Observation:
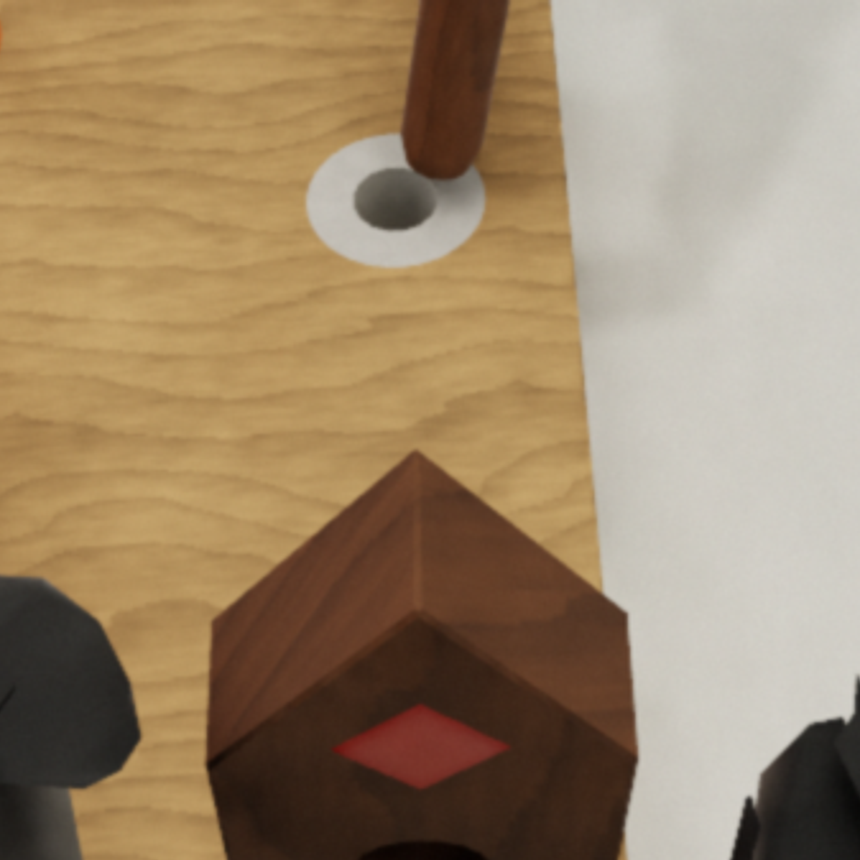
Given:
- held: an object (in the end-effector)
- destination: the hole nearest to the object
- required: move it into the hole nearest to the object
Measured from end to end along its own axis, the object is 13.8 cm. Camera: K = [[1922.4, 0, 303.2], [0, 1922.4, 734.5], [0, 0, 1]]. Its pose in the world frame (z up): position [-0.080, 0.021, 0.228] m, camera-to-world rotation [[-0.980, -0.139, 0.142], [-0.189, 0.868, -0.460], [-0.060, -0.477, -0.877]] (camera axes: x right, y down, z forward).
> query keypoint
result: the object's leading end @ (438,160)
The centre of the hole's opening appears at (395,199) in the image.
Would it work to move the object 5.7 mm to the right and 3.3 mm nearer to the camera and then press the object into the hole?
Not yet. That move goes the wrong way. Swing the object's top 7.9 deg to the left and 7.3 deg nearer to the camera, pivoting on its leading end. Move the object 5.7 mm to the left and 3.3 mm nearer to the camera. Then slide it straight in.

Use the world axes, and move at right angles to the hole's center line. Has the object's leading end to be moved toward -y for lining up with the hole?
no

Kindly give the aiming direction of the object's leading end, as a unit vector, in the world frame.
[0.11, 0.15, -0.98]

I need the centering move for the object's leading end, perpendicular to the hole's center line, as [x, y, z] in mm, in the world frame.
[5.1, 4.2, 0.0]

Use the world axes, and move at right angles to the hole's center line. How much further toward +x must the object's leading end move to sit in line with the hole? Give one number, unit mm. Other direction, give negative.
5.1

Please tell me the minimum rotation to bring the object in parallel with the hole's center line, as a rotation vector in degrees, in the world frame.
[-9, 7, 0]
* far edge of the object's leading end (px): (436,138)
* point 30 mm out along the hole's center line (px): (391,19)
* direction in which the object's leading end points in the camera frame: [-0.08, 0.58, 0.81]
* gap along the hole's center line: 3.5 mm
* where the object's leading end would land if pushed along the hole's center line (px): (437,179)
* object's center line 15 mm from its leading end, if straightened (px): (438,72)
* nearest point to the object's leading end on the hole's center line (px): (395,180)
